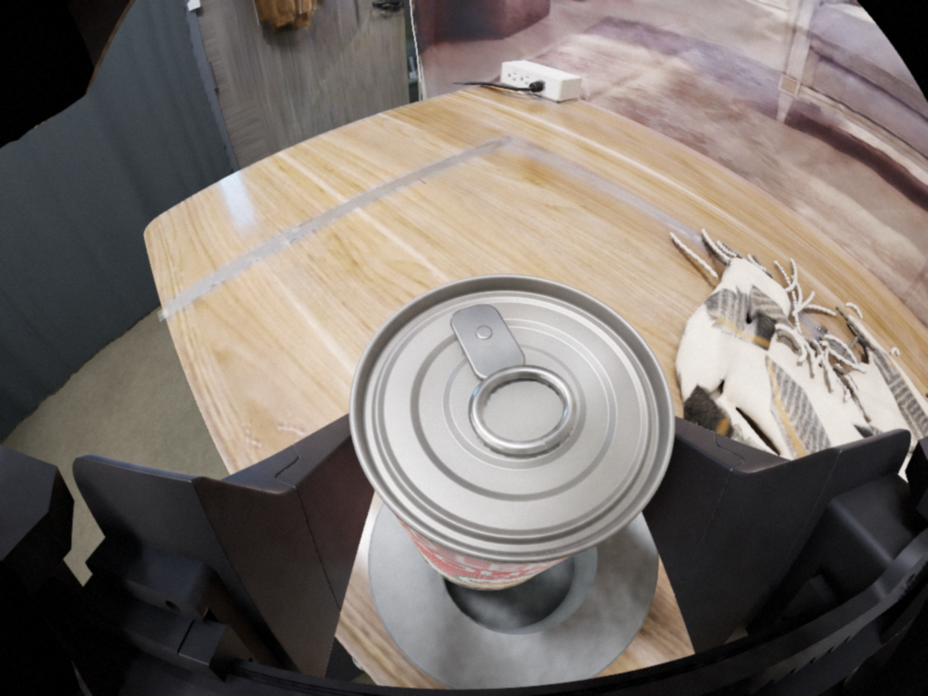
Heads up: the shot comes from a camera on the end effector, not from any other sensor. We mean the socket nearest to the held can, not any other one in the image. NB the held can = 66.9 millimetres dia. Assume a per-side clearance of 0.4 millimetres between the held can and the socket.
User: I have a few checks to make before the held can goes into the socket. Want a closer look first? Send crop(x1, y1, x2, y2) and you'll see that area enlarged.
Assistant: crop(320, 346, 670, 696)
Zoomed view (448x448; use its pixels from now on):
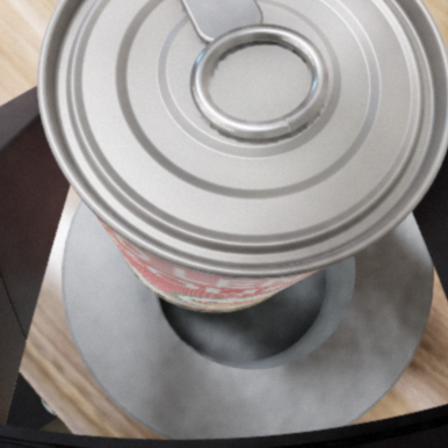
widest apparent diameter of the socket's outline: 203 px
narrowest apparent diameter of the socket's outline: 194 px
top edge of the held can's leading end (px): (213, 122)
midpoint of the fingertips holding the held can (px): (223, 93)

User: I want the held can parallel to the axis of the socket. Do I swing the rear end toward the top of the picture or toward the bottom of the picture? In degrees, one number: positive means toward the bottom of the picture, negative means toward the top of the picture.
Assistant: +1
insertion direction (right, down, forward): [-0.01, 0.59, 0.81]
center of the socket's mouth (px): (256, 270)

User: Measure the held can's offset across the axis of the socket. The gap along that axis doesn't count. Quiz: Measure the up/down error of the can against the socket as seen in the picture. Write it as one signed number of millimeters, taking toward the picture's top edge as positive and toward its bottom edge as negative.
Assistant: +19.4 mm

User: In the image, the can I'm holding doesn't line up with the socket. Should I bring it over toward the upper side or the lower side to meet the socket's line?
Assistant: lower

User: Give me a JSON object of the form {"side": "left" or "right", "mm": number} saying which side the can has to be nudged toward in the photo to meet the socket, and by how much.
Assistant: {"side": "right", "mm": 13.4}

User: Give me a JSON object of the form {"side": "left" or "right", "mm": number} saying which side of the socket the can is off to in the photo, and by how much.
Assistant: {"side": "left", "mm": 13.4}
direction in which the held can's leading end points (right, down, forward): [0.00, 0.61, 0.80]
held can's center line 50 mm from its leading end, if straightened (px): (229, 168)

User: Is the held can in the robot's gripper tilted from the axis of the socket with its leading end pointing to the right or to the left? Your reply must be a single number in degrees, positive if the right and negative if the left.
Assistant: 0
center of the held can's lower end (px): (215, 213)

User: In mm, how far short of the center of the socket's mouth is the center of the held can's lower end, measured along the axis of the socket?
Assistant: Hard to tell from nearly end-on: probably 0 to 6 mm. A side view would help.
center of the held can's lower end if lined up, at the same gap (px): (258, 269)
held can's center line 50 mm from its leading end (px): (228, 165)
